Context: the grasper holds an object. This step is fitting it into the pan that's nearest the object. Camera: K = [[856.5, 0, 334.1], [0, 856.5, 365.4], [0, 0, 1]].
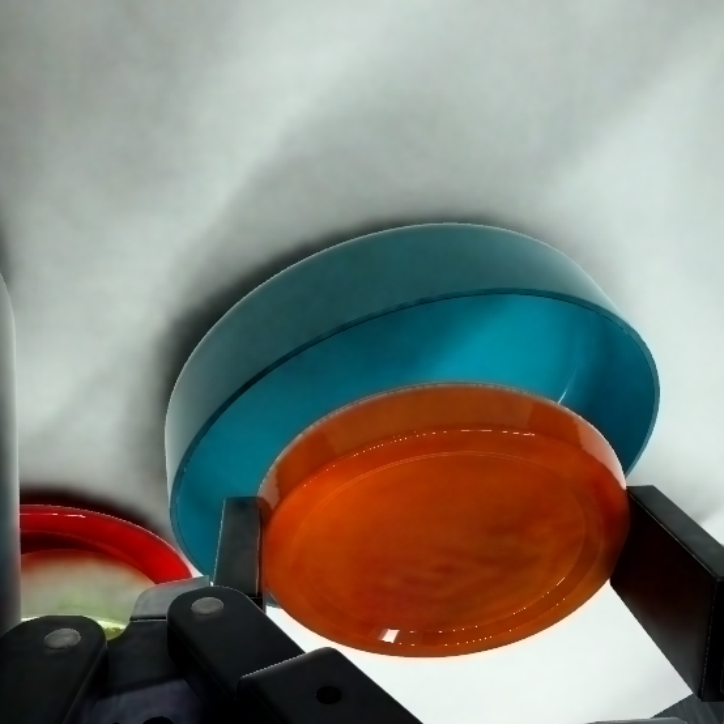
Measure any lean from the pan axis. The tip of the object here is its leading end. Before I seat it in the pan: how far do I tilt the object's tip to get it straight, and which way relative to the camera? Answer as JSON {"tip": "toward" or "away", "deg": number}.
{"tip": "toward", "deg": 6.1}

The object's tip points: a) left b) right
b

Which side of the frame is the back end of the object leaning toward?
Left

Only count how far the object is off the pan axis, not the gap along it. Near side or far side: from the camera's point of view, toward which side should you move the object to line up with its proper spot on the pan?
Far side
